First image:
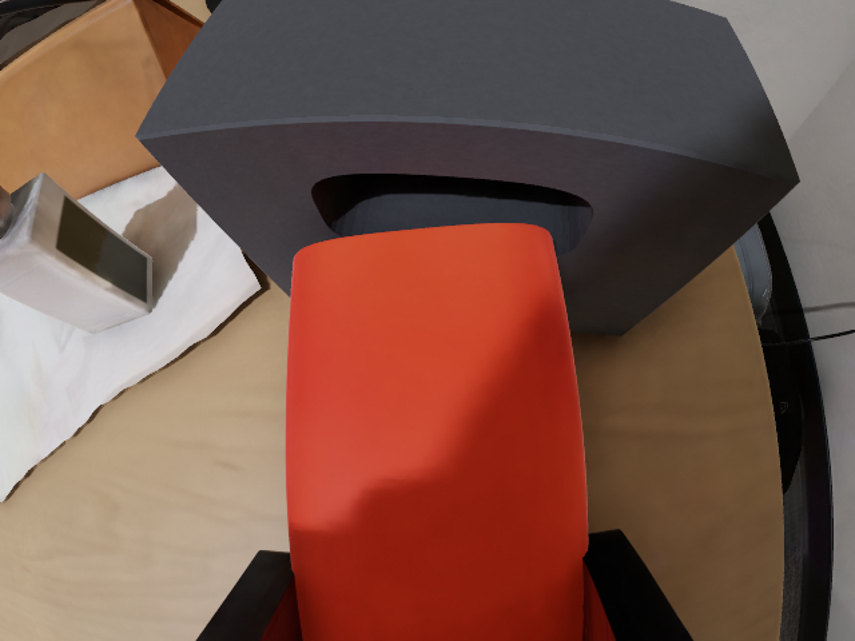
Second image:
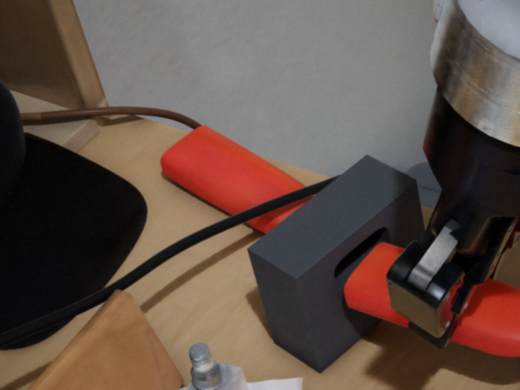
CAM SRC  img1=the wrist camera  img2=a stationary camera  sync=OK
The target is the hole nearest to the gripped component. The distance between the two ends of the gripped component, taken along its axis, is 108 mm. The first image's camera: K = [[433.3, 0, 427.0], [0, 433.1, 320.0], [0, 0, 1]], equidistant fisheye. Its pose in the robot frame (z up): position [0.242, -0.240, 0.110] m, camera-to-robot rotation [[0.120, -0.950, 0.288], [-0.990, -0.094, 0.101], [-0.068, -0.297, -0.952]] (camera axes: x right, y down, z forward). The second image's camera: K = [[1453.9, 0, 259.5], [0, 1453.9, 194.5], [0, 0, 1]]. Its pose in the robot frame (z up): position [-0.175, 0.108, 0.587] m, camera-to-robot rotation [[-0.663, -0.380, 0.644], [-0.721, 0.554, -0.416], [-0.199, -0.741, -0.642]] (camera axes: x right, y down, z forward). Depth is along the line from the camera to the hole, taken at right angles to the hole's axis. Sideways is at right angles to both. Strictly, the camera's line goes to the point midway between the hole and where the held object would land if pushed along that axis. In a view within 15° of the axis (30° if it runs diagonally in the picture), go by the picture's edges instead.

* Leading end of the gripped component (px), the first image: (422, 260)
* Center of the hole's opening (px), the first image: (449, 218)
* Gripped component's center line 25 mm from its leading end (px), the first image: (432, 416)
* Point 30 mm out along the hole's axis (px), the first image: (426, 419)
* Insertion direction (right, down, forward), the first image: [0.12, -0.95, 0.29]
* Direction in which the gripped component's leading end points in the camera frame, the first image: [-0.06, -0.94, 0.35]
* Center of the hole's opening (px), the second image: (363, 258)
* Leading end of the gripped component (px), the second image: (365, 274)
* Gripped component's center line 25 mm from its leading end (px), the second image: (404, 287)
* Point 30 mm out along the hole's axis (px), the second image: (403, 282)
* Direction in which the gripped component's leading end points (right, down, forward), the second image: [-0.77, -0.24, 0.59]
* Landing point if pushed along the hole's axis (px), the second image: (359, 270)
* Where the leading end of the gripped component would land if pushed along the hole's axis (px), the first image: (426, 234)
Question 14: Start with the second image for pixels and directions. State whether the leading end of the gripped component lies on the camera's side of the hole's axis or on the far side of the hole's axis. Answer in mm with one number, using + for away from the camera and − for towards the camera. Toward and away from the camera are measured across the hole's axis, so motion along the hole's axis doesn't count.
2.7
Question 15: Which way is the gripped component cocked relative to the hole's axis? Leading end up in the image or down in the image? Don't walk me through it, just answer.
Down
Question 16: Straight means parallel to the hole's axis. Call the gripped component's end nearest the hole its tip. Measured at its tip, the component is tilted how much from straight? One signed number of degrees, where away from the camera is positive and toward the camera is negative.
-3°
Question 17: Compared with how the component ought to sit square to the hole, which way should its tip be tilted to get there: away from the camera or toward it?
Away from the camera
